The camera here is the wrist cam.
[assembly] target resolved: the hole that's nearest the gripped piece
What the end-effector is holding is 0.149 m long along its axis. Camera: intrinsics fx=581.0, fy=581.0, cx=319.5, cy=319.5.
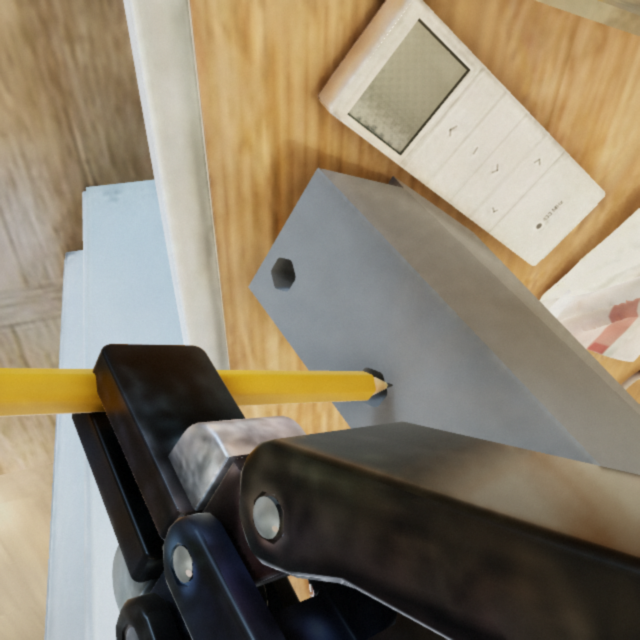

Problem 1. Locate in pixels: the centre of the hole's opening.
(371, 387)
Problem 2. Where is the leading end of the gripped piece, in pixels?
(392, 385)
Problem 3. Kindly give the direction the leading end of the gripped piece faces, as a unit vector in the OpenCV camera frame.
[0.71, 0.07, 0.70]
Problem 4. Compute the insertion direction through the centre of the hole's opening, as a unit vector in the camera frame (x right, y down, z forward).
[0.68, -0.03, 0.73]
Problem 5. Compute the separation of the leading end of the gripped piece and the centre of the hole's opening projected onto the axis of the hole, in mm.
0.3
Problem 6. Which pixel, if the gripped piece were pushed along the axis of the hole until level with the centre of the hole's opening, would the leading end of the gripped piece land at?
(392, 385)
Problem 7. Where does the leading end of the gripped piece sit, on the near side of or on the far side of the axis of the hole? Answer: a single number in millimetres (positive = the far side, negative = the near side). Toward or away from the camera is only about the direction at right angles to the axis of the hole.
-7.9
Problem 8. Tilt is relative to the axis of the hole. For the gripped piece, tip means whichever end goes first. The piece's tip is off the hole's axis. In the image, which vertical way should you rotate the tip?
Up
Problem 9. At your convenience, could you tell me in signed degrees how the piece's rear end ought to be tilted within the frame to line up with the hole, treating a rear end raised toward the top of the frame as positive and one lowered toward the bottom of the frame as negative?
-6°
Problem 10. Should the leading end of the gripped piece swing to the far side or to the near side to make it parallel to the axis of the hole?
far side
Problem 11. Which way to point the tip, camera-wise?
Away from the camera.
